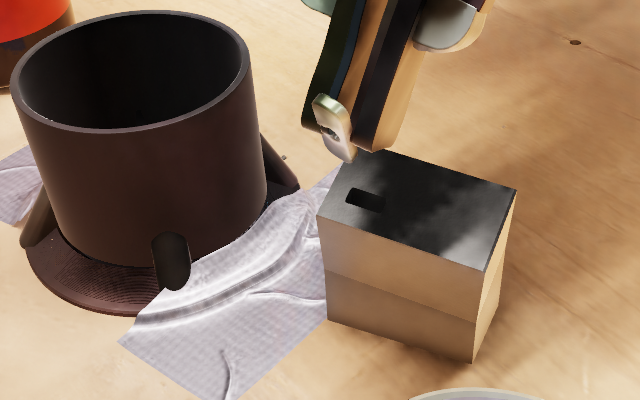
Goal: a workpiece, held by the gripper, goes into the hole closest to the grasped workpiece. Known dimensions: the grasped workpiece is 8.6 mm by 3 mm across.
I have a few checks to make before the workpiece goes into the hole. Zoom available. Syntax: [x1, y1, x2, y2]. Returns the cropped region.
[240, 0, 540, 300]
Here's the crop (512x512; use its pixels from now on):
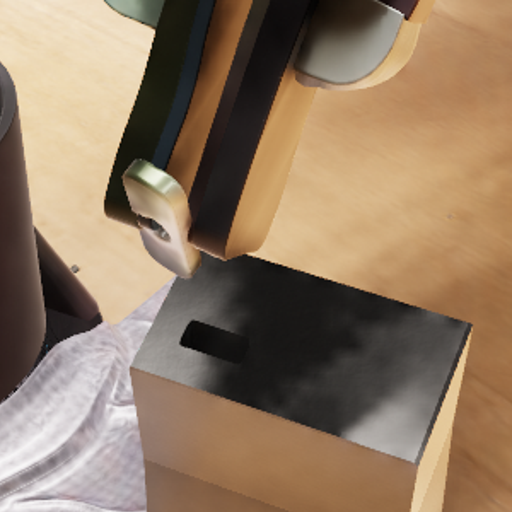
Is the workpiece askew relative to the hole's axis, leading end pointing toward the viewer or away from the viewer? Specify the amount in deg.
11° away
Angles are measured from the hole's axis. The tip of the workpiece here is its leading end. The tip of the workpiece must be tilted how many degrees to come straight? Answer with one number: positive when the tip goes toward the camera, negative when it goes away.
+11°
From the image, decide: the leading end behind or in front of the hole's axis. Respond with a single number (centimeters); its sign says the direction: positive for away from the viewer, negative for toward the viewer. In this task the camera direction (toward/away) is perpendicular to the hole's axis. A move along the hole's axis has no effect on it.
-0.77
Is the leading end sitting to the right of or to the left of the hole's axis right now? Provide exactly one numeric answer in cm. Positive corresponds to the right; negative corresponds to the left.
-0.50
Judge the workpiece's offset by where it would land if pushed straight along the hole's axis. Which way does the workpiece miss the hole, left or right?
left
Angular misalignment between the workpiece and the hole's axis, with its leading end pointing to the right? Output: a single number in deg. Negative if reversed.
4
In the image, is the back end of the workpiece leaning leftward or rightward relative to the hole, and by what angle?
Leftward, 4°
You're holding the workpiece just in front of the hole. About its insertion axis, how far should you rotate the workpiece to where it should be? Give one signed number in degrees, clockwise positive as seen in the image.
-14°
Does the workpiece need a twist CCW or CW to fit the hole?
It needs a 14° twist CCW.
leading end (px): (175, 263)
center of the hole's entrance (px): (215, 341)
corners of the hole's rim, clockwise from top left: (190, 318), (252, 339), (240, 365), (177, 344)
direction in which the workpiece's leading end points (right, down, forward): [0.14, 0.36, 0.92]
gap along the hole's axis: 3.34 cm
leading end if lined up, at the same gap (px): (206, 218)
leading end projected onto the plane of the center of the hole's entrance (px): (187, 384)
